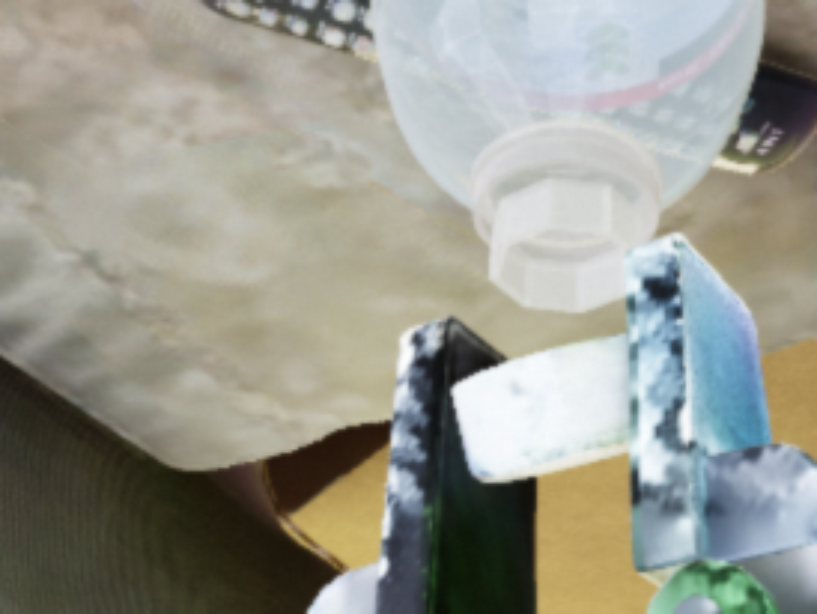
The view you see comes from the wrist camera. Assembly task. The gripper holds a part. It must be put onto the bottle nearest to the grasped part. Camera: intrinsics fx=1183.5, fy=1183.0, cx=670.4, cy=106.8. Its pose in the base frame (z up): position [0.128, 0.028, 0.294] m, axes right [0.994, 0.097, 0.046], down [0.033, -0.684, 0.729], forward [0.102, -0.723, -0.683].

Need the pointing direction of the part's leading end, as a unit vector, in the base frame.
[-0.24, 0.38, -0.89]
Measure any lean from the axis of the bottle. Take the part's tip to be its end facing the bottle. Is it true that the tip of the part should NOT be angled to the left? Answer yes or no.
yes
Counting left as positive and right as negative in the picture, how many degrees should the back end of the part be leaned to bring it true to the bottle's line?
14°
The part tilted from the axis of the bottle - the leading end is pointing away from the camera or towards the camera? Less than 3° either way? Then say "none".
towards
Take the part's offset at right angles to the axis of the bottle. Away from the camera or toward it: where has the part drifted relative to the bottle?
Toward it
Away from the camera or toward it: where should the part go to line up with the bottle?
Away from it
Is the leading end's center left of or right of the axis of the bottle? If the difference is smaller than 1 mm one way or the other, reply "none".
none
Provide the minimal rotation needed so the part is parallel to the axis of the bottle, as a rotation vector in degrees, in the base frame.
[-23, -15, 0]
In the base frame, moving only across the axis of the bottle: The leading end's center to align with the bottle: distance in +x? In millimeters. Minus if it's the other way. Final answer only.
0.0
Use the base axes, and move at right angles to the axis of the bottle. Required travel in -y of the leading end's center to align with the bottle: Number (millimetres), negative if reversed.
13.4
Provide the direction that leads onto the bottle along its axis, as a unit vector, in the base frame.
[0.00, 0.00, -1.00]
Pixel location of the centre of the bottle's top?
(565, 269)
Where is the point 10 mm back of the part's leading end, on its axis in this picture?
(586, 448)
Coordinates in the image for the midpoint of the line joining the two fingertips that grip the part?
(584, 323)
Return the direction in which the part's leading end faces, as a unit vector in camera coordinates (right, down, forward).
[-0.25, -0.92, 0.31]
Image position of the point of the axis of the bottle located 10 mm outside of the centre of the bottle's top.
(564, 332)
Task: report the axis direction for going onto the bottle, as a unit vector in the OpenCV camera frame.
[-0.05, -0.73, 0.68]
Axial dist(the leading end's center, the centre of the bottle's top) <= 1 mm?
no
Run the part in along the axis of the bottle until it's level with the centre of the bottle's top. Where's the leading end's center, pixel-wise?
(569, 209)
